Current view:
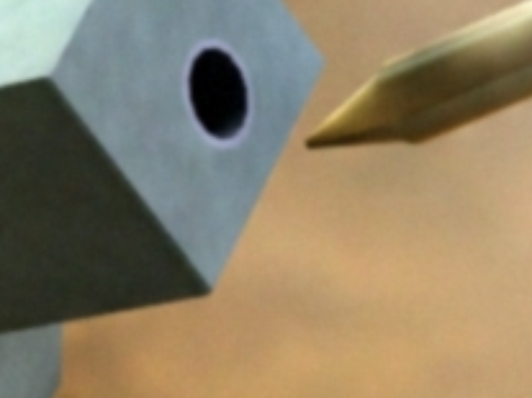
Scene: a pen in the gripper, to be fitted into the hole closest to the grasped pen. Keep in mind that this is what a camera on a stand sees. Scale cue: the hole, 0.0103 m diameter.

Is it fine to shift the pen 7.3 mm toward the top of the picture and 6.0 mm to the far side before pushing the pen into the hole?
Not yet. Swing the pen's tail end 10 degrees toward the bottom of the picture and 4 degrees to the near side, pivoting on its leading end. Then make that move, and guide it straight in.
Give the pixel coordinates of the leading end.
(308, 144)
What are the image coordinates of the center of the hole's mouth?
(218, 93)
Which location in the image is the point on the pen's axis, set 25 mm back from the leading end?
(493, 65)
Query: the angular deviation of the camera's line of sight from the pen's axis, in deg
58 degrees
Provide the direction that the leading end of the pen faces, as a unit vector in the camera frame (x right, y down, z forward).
[-0.79, 0.35, 0.50]
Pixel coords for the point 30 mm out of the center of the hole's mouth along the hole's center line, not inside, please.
(436, 47)
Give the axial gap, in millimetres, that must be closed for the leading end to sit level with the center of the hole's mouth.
15.2 mm
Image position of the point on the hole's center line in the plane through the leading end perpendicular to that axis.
(327, 70)
